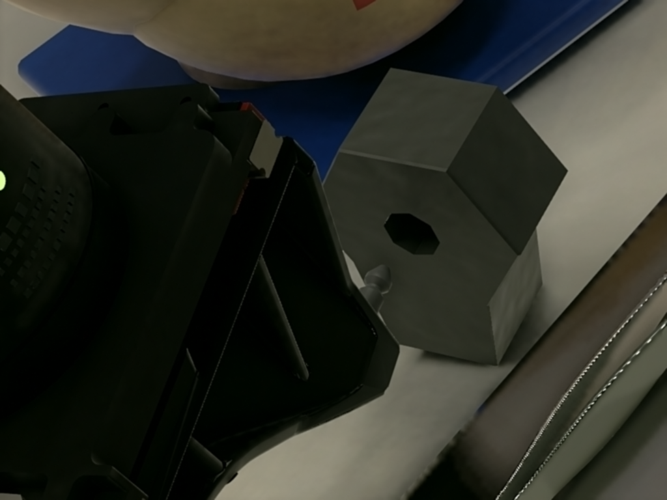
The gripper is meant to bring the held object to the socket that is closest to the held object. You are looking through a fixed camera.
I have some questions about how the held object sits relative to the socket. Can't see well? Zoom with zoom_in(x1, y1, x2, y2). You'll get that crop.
zoom_in(340, 170, 480, 310)
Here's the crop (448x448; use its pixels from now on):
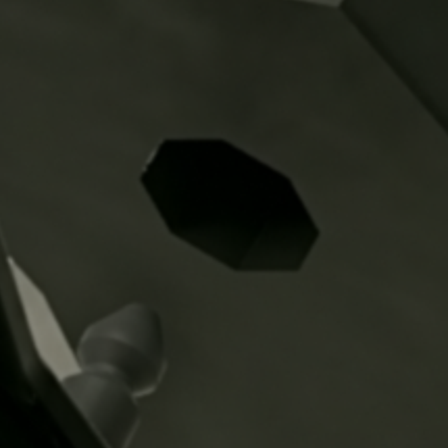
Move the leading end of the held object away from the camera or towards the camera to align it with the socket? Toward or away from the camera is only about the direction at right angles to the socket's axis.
towards
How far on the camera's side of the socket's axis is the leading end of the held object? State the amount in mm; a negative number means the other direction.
-3.4
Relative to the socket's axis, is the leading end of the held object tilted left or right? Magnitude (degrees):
left, 4°
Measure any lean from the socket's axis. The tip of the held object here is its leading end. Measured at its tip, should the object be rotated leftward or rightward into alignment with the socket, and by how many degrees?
Rightward, 4°
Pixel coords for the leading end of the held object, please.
x=144, y=312
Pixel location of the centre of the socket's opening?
x=229, y=205
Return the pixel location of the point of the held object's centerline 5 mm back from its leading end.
x=116, y=367
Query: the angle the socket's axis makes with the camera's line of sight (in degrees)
54°
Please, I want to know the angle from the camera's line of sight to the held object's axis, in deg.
57°
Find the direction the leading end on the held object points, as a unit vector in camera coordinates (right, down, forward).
[0.39, -0.75, 0.54]
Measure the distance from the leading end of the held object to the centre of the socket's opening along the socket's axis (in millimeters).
8.9 mm
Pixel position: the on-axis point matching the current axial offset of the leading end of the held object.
x=174, y=296
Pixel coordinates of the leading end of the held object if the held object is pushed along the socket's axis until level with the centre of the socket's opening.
x=199, y=221
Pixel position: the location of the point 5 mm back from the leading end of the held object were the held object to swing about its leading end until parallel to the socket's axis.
x=113, y=364
